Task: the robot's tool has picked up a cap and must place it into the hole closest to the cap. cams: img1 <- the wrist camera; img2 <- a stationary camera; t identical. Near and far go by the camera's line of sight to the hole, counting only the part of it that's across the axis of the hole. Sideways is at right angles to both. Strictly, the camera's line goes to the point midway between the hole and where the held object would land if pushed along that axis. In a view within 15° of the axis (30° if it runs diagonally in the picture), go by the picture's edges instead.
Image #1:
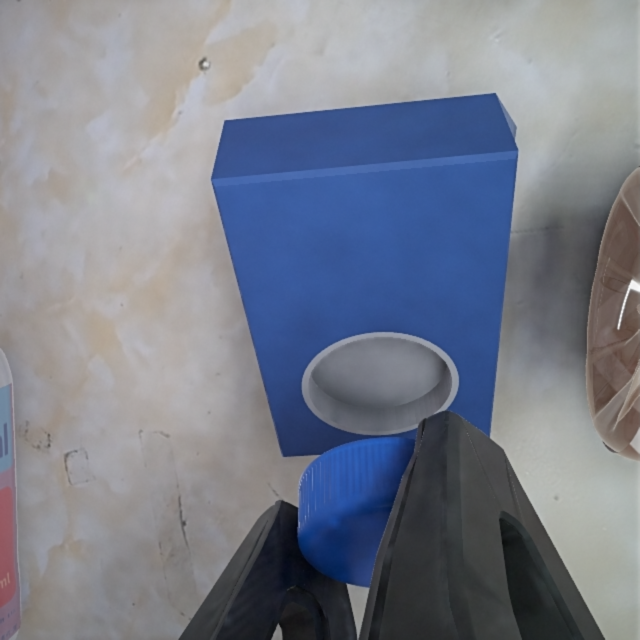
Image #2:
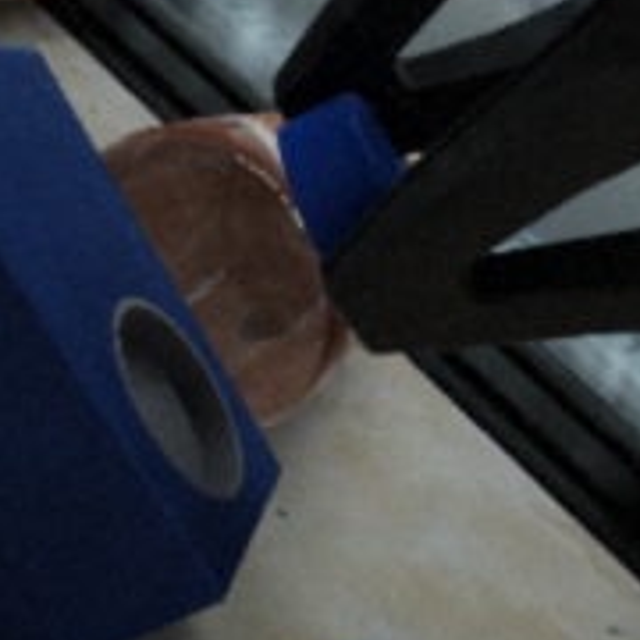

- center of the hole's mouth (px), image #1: [379, 387]
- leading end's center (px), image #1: [387, 489]
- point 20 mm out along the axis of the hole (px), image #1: [385, 467]
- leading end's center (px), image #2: [332, 232]
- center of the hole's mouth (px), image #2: [183, 399]
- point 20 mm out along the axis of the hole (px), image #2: [297, 342]
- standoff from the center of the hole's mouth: 31.8 mm
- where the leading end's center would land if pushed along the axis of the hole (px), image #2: [143, 332]
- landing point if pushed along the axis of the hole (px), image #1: [377, 351]
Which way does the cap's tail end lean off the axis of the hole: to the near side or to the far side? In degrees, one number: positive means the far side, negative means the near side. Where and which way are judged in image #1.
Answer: +1
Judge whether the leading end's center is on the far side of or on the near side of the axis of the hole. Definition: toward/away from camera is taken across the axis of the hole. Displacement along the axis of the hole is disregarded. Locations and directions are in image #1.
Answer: near side
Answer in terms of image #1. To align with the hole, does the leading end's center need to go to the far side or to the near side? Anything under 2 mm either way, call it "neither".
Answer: far side
